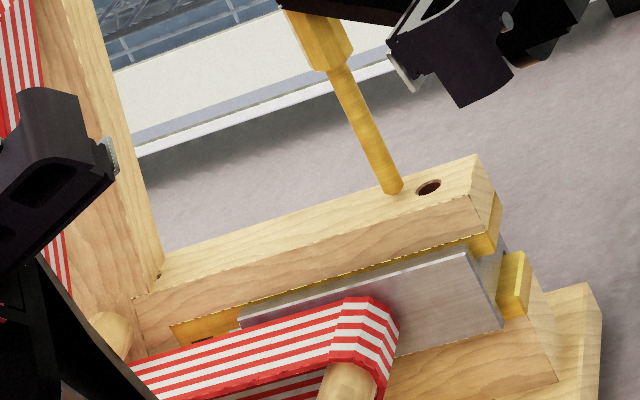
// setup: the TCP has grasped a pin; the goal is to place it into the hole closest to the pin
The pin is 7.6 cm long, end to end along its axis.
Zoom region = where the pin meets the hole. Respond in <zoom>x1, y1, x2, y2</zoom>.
<zoom>330, 70, 480, 220</zoom>
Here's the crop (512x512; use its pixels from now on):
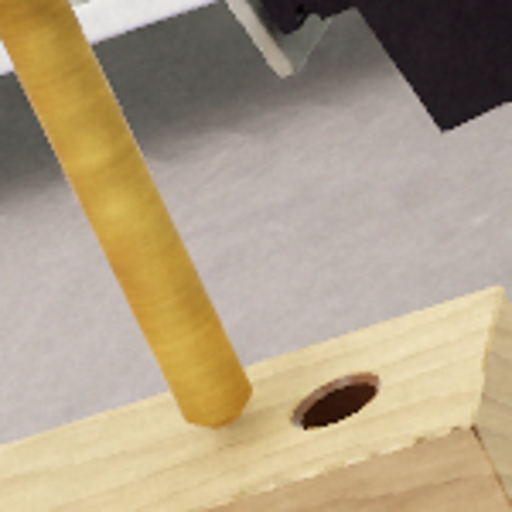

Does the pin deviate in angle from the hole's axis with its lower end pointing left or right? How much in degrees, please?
1 degree left

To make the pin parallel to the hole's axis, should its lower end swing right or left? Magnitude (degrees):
1 degree right

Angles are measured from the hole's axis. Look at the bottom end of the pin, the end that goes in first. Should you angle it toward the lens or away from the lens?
toward

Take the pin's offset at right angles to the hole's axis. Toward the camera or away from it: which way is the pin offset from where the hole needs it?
Away

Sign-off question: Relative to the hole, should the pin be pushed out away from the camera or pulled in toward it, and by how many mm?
In toward the camera, 2.6 mm

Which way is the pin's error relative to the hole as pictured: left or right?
Left

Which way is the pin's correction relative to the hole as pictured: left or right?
Right
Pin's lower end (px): [224, 416]
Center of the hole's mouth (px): [335, 399]
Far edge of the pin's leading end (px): [217, 400]
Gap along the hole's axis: 1.7 mm
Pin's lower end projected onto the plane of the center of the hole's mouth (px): [233, 434]
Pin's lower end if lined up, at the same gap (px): [326, 381]
